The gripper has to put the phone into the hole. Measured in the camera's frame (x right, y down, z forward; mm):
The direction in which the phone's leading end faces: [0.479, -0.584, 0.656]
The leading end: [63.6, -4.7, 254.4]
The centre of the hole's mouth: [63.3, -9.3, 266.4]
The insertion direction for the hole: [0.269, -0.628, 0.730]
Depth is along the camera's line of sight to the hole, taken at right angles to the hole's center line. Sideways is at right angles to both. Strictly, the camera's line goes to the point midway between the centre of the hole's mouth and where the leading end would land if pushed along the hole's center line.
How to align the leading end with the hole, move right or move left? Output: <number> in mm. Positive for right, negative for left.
-3.7

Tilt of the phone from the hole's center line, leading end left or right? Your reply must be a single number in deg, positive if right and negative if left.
13

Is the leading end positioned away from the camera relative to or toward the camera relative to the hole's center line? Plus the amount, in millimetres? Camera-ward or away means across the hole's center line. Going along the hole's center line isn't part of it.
toward, 4.1 mm

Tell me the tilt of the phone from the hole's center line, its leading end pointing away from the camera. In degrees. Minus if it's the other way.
0
